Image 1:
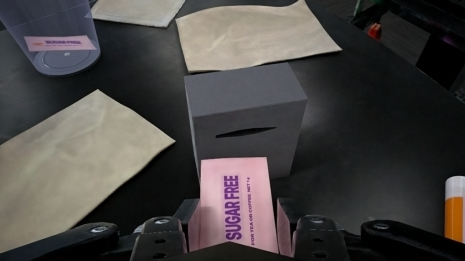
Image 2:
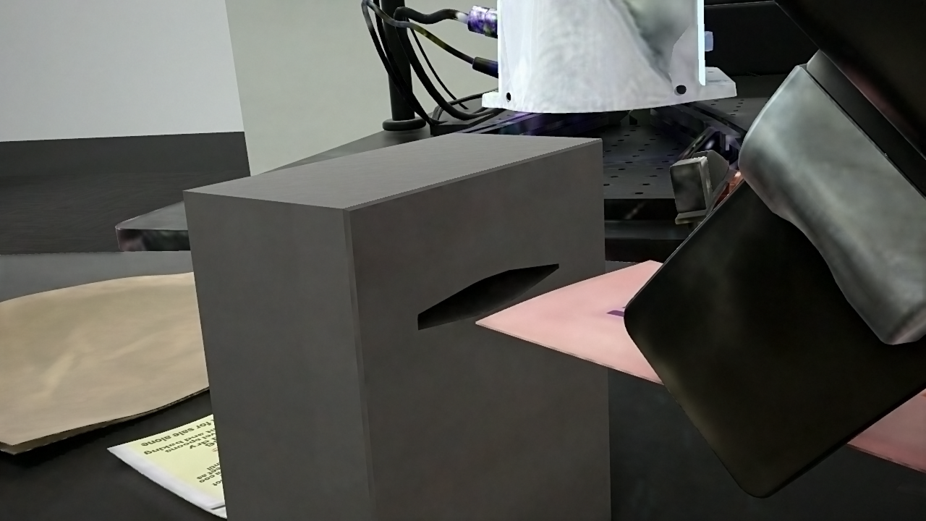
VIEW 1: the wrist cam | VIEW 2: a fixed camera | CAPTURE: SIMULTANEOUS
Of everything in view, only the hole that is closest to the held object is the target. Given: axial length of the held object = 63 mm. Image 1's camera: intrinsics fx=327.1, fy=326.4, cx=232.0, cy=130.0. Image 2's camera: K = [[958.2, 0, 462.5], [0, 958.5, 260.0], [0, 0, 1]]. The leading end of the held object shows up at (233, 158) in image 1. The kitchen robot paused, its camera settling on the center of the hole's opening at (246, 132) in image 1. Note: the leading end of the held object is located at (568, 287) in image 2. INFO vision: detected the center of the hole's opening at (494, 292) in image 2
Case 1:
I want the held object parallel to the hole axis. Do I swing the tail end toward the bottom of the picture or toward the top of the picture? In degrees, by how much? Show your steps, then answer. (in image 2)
Leading end at (568, 287)
10 mm back along its center line: (626, 304)
If it were straight, that would be at (634, 297)
The difference has a component of 8.6 px toward the bottom of the picture
At about 7.78 px/mm, that's 8.6 / 7.78 = 1.1 mm
Its tail end leans asin(1.1 / 10) = 6° that way, so its leading end points toward the top of the picture
=> 6° up
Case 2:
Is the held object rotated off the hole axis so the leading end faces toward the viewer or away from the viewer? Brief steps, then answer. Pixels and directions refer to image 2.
Leading end at (568, 287)
10 mm back along its center line: (626, 304)
If it were straight, that would be at (634, 297)
The difference has a component of 5.7 px toward the viewer
At about 3.67 px/mm, that's 5.7 / 3.67 = 1.6 mm
Its tail end leans asin(1.6 / 10) = 9° that way, so its leading end points away from the viewer
=> Away
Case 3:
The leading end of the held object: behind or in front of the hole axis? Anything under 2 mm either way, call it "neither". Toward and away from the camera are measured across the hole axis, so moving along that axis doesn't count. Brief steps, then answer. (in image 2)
Image 2: leading end at (568, 287), hole at (494, 292)
Image 1: leading end at (233, 158), hole at (246, 132)
Let g be the gap along the axis, d the offset away from image 2's camera, and s the offset downward in image 2
s ≈ -2.4 mm
In image 2 it looks 9.8 mm out along the axis: 0.81 g + 0.58 d + 0.01 s = 9.8
In image 1 it looks -10.9 mm across the axis (right is positive): 0.82 d - 0.57 s = -10.9
Solving: g = 22.8 mm, d = -15.0 mm
=> In front
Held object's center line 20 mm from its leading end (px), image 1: (235, 191)
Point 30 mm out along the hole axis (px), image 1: (260, 172)
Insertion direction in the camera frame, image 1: [-0.22, -0.73, 0.65]
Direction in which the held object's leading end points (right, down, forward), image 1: [-0.04, -0.78, 0.63]
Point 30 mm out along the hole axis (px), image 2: (662, 319)
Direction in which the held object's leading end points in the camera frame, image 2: [-0.66, -0.20, 0.73]
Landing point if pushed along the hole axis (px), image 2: (439, 267)
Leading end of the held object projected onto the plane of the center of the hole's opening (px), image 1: (225, 127)
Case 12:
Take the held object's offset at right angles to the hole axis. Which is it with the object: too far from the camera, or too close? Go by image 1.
Too close to the camera, 10.0 mm.
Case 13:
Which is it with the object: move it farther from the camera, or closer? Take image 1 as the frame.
Move it farther from the camera, 10.0 mm.
